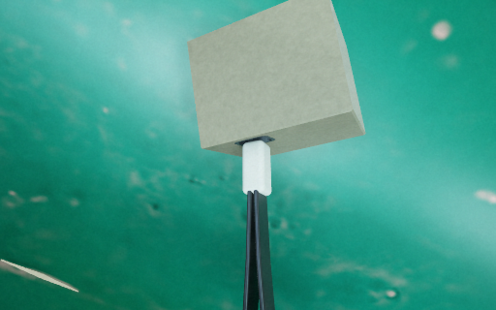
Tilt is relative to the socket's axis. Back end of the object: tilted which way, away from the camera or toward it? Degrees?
Toward the camera, 10°
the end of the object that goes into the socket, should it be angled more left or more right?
left
